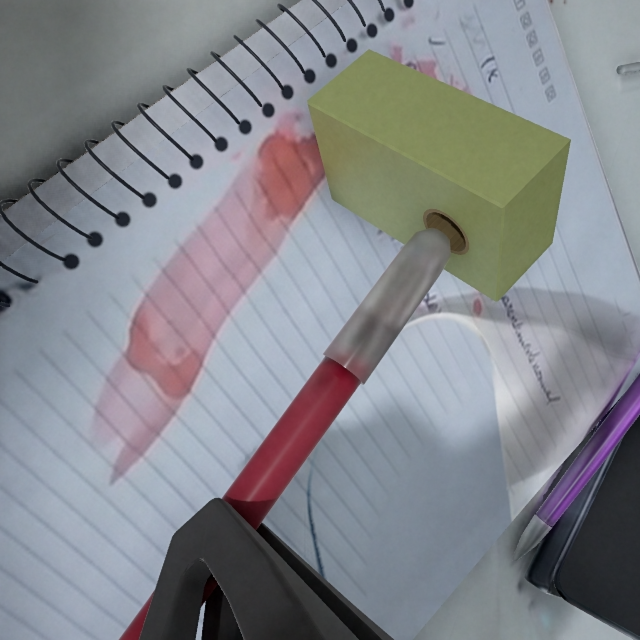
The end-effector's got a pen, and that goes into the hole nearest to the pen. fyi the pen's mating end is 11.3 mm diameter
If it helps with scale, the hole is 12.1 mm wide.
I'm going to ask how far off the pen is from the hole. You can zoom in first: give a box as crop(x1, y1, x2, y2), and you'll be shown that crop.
crop(310, 200, 500, 390)
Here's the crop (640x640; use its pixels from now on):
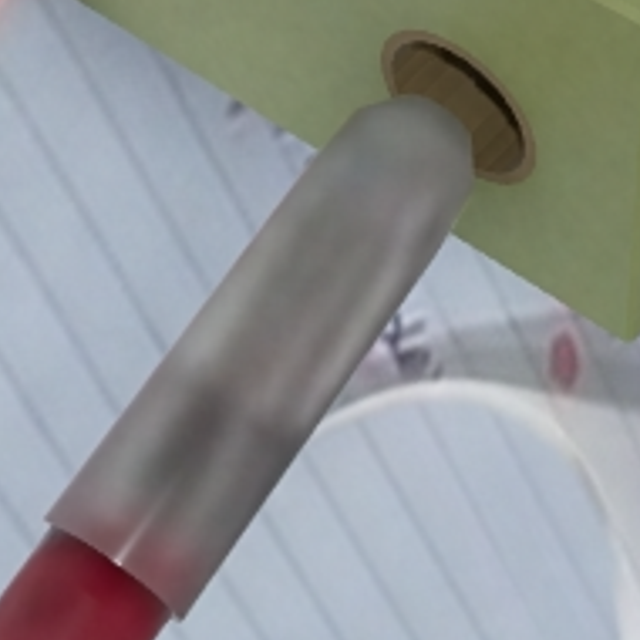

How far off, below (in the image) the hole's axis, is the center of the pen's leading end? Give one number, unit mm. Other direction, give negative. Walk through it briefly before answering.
Leading end at [440, 114], hole at [457, 108]
Gap along the axis ≈ 1.6 mm
Pushed straight in, it lands at [454, 100]
Its miss has a component of 7.6 px up in the image
Scale that way ≈ 13.89 px/mm
Offset = 7.6 / 13.89 = 0.5 mm
Final answer: -0.5

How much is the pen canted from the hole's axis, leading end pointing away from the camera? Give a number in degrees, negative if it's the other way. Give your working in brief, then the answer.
If it were straight, the pen would be seen about 62° from end-on
It's seen about 69° from end-on
Its back end leans 69 - 62 = 7° away from the camera, so its leading end points toward the camera
Final answer: -7

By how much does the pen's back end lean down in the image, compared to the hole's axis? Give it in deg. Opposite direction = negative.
9
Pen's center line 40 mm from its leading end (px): [116, 563]
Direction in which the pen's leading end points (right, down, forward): [0.59, -0.80, 0.15]
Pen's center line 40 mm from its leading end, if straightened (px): [55, 494]
